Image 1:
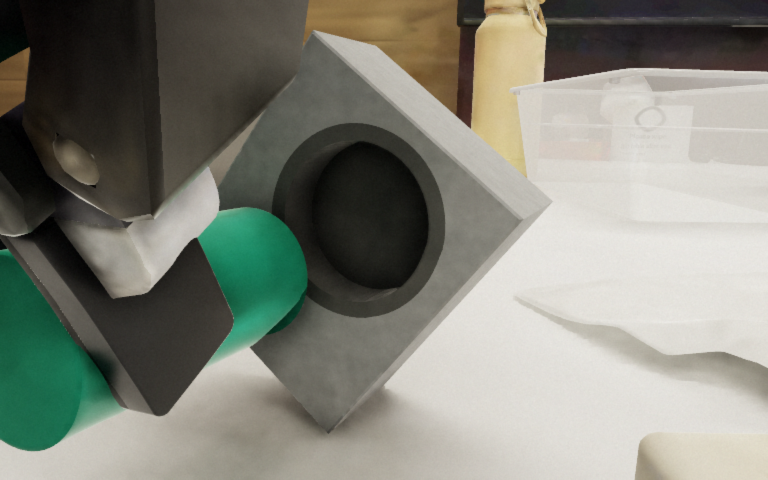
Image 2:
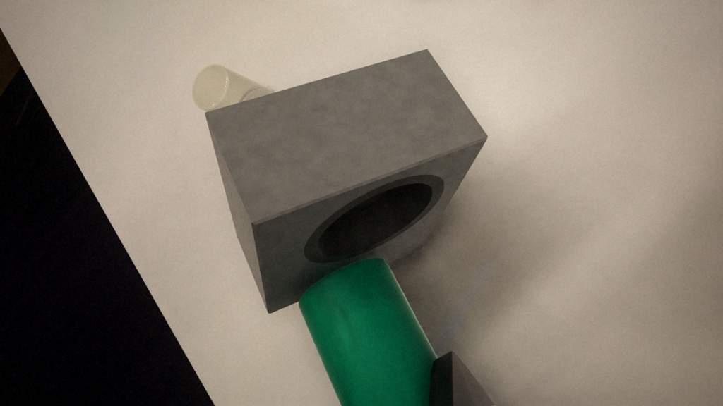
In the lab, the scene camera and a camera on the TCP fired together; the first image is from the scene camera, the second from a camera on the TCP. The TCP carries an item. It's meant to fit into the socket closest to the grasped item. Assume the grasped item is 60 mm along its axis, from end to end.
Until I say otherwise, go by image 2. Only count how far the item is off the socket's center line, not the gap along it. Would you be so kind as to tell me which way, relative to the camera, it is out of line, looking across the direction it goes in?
Away from the camera
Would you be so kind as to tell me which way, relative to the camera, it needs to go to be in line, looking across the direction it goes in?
Toward the camera
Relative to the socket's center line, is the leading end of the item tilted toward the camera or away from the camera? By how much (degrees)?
away, 1 deg
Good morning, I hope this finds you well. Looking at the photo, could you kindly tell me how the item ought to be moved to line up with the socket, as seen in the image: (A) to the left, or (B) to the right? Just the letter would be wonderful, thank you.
B
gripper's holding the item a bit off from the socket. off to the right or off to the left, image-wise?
to the left
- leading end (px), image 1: [253, 272]
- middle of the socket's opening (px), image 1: [352, 223]
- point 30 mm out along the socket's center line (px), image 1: [273, 246]
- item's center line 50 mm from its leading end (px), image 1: [67, 333]
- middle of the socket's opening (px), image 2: [375, 222]
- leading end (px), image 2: [342, 282]
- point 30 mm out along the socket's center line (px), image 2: [427, 319]
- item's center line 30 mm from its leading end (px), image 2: [386, 372]
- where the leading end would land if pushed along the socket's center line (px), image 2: [335, 267]
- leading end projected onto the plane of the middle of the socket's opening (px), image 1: [267, 267]
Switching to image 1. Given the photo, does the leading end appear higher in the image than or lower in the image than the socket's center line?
lower
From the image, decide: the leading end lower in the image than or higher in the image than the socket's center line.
lower
